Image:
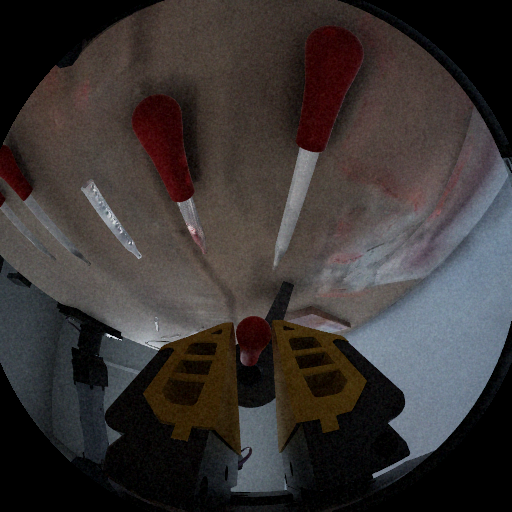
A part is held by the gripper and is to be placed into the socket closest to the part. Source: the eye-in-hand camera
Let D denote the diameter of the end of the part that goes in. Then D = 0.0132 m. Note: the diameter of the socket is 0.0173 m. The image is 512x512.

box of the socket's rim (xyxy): [236, 361, 264, 388]
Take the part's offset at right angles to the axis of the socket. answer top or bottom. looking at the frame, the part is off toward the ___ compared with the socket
top
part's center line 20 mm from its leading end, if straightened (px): (250, 355)
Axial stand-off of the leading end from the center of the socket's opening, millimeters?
Unclear when looking along the axis: roughly 0 to 13 mm. A side view would settle it.
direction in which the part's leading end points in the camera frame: [-0.09, 0.77, 0.63]
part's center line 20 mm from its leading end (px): (251, 345)
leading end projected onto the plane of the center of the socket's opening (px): (248, 359)
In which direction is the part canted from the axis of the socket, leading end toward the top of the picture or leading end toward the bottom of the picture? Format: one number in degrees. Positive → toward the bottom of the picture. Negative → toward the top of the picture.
16
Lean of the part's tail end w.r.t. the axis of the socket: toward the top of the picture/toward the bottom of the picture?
up
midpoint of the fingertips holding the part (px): (252, 327)
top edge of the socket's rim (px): (250, 361)
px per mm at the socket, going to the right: 1.6
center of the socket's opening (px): (250, 375)
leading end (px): (248, 358)
